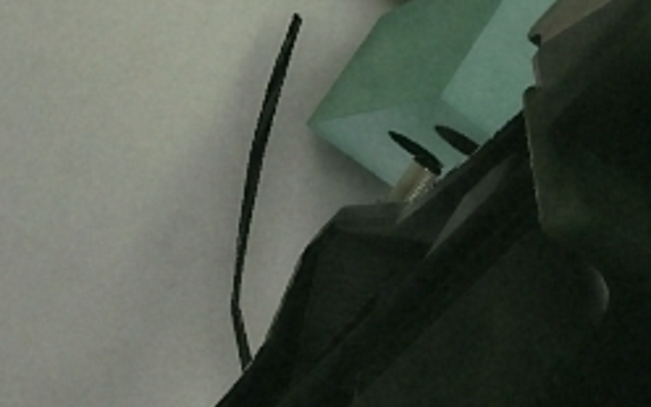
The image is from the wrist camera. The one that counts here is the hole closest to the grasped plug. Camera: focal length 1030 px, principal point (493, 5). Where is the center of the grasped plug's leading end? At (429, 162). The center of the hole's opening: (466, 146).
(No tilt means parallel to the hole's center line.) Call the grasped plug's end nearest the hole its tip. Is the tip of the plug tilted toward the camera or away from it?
toward
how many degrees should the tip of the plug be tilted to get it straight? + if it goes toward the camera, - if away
-13°
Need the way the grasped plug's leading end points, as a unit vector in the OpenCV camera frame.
[0.55, -0.83, 0.12]
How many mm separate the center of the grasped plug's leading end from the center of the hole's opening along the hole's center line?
6 mm
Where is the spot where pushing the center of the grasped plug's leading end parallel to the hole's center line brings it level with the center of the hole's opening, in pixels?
(447, 134)
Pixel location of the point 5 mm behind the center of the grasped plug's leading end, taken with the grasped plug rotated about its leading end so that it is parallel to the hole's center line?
(413, 187)
